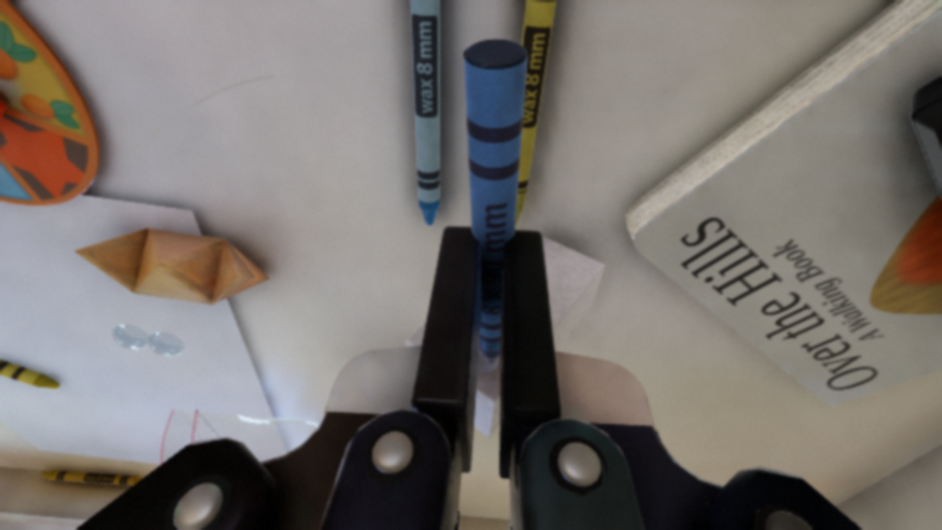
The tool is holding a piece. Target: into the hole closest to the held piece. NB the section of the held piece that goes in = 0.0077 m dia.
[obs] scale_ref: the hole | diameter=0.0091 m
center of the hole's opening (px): x=483, y=359
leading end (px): x=491, y=360
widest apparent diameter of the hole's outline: 32 px
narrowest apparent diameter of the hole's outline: 26 px
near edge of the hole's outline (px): x=481, y=372
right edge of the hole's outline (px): x=499, y=361
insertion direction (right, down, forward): [-0.04, 0.75, 0.66]
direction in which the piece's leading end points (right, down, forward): [0.03, 0.62, 0.78]
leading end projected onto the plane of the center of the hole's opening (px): x=491, y=360
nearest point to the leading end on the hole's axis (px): x=483, y=358

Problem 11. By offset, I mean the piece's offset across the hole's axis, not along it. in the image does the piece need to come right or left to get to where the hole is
left

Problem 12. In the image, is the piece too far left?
No

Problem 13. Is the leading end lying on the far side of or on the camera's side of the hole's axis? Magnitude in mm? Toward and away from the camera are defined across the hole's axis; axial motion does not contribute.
0.3 mm to the camera's side

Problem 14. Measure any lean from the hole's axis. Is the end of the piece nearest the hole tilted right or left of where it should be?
right

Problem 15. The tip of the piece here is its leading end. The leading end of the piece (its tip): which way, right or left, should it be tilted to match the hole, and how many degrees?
Left, 2.9°

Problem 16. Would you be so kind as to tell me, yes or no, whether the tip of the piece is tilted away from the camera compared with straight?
Yes

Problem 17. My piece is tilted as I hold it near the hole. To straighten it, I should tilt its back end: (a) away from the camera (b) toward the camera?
a
